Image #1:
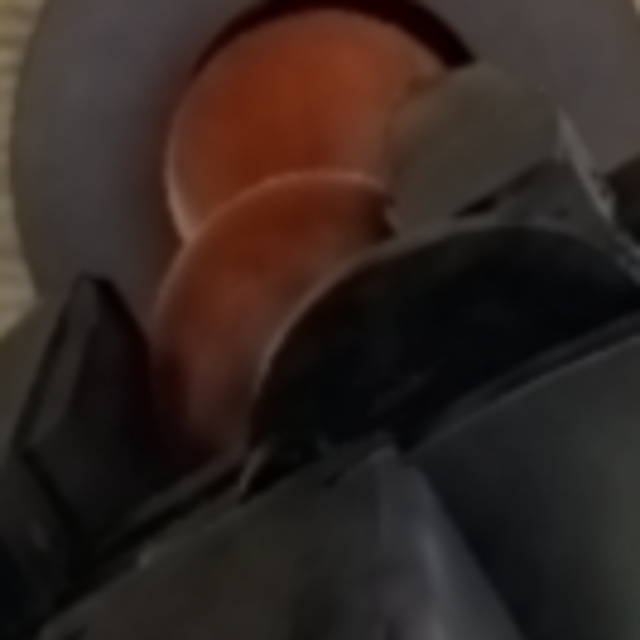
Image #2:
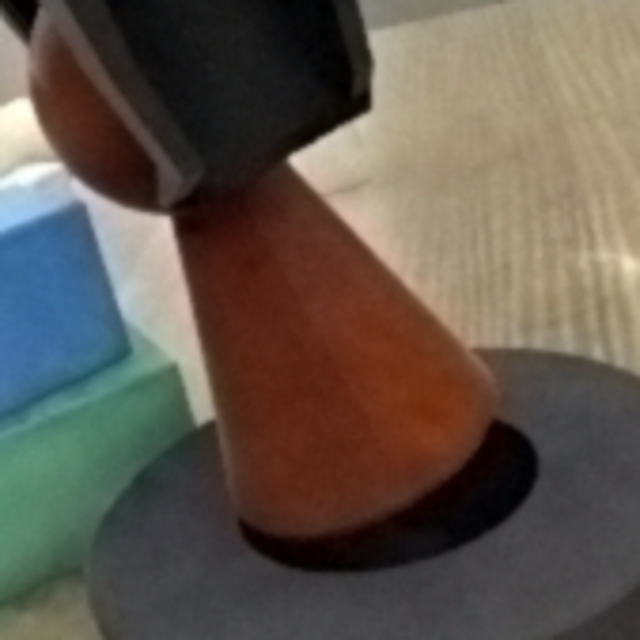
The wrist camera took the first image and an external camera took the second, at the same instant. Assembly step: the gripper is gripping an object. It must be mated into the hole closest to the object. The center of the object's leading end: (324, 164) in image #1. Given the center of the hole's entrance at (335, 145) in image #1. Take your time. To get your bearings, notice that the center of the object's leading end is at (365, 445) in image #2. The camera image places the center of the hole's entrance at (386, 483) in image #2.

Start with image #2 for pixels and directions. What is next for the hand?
Tilt the object's tail end 13° right and 3° farther from the camera, pivoting on its leading end. Shift the object 1.6 mm right and 1.2 mm closer to the camera. Then guide it straight in.
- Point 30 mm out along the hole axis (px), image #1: (310, 168)
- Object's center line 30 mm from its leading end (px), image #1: (323, 248)
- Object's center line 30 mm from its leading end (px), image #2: (269, 265)
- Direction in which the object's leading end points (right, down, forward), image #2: [0.42, 0.77, 0.47]
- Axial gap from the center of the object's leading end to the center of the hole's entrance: 5.9 mm
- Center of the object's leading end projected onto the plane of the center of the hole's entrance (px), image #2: (374, 482)
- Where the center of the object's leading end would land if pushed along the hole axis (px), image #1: (329, 160)
